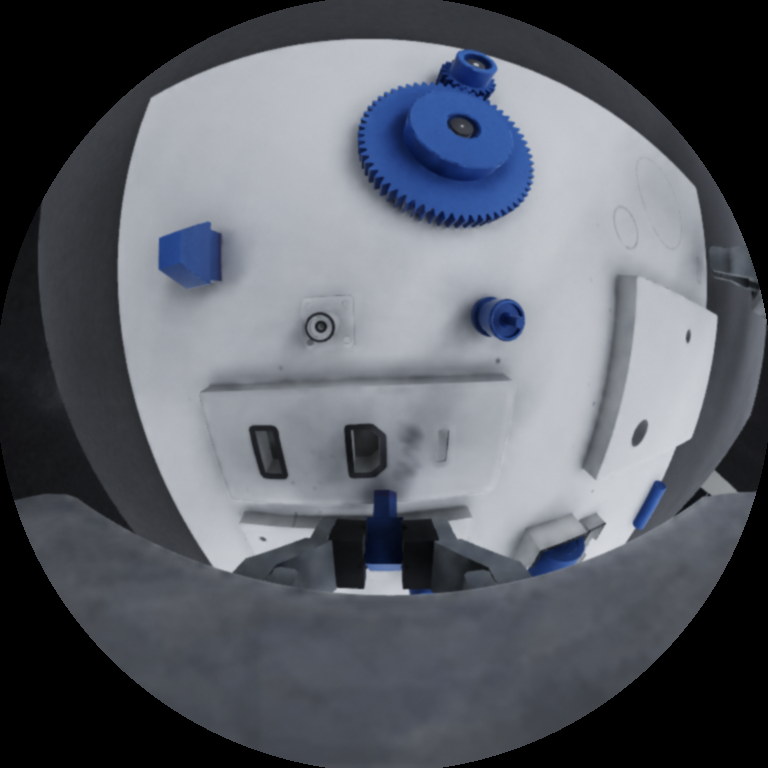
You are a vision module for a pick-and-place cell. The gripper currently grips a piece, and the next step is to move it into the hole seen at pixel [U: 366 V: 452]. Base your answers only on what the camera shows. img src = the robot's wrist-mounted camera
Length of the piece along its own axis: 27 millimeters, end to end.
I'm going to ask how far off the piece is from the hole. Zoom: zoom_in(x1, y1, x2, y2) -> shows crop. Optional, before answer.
zoom_in(290, 360, 510, 580)
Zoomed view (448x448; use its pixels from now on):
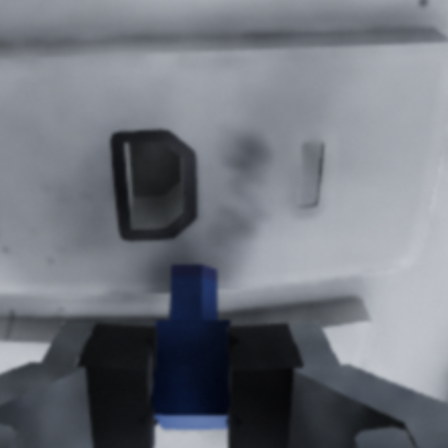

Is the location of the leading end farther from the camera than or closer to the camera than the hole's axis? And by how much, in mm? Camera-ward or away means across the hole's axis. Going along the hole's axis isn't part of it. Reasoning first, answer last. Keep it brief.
Leading end at (195, 282), hole at (155, 188)
Gap along the axis ≈ 4.2 mm
Pushed straight in, it lands at (194, 268)
Its miss has a component of 82.3 px farther from the camera
Scale that way ≈ 4.28 px/mm
Offset = 82.3 / 4.28 = 19.2 mm
So: Farther, 19.2 mm

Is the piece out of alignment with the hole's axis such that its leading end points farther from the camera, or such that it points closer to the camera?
Closer

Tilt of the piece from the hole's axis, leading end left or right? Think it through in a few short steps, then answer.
Leading end at (195, 282)
20 mm back along its center line: (194, 385)
If it were straight, that would be at (205, 363)
The difference has a component of 11.2 px left
At about 6.1 px/mm, that's 11.2 / 6.1 = 1.8 mm
Its rear end leans asin(1.8 / 20) = 5° that way, so its leading end points right
So: Right

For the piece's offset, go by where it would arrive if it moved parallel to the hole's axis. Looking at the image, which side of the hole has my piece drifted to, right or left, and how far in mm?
Right, 6.0 mm

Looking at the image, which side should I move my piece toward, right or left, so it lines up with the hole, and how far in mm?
Left, 6.0 mm
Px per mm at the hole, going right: 5.7
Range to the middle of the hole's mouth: 9.6 cm
